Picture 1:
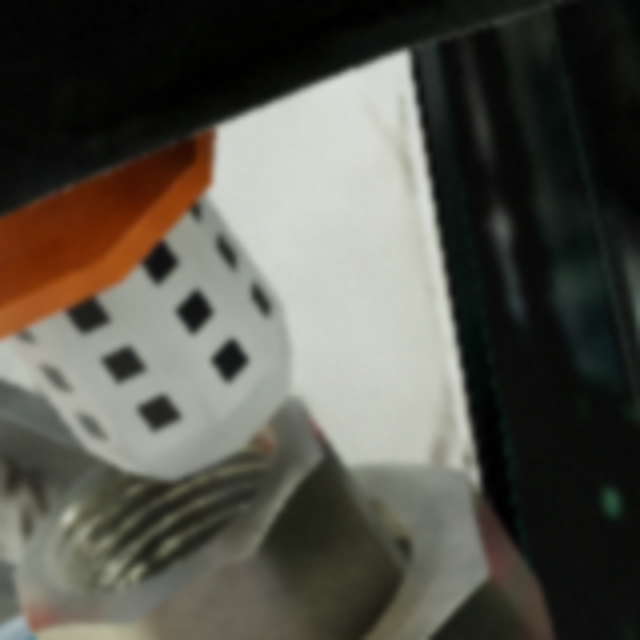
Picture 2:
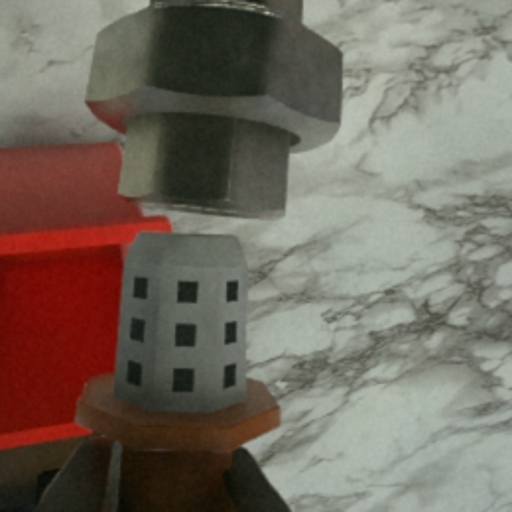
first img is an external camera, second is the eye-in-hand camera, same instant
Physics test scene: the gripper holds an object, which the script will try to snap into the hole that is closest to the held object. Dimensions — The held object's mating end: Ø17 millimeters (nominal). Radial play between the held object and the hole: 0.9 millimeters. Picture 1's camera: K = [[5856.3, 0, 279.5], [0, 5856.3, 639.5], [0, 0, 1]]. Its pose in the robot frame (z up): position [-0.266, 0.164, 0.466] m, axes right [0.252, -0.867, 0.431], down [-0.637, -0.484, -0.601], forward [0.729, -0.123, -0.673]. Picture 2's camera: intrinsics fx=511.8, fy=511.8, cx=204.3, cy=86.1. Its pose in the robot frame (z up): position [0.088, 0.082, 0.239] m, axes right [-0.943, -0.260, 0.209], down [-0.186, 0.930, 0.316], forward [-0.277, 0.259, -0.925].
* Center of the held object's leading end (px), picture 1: x=211, y=413
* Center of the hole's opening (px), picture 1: x=159, y=503
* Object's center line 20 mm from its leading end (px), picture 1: x=72, y=221
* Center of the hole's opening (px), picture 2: x=203, y=211
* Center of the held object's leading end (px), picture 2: x=186, y=233
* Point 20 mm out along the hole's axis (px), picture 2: x=189, y=348
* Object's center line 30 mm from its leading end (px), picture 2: x=174, y=472
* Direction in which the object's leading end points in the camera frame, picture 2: [0.04, -0.96, 0.27]
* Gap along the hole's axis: 4 mm
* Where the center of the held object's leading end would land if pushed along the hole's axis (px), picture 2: x=189, y=207
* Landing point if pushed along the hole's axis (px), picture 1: x=236, y=450

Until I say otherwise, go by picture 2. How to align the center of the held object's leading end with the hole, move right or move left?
Right

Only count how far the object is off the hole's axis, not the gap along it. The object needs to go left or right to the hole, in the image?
Right

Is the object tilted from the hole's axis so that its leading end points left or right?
Left

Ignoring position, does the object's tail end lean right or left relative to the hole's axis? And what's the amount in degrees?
Right, 4 degrees

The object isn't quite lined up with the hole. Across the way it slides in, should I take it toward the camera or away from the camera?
away

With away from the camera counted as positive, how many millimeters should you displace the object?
7 mm
